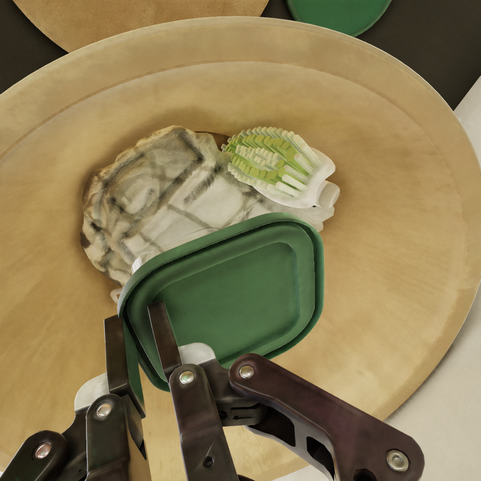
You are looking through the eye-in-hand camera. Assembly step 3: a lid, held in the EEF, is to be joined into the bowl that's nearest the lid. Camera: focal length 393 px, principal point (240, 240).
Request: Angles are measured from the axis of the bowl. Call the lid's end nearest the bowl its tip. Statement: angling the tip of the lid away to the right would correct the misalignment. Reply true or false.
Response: true
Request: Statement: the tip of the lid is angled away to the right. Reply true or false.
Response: false
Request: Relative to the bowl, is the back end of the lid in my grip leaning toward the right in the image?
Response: Yes
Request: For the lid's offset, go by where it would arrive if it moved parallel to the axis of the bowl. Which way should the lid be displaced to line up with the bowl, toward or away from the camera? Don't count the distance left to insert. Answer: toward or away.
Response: away
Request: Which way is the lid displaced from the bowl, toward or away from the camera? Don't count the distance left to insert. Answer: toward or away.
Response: toward
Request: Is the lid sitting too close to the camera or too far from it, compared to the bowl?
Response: Too close
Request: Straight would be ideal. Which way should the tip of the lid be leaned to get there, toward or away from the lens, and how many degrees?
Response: Away from the lens, 9°
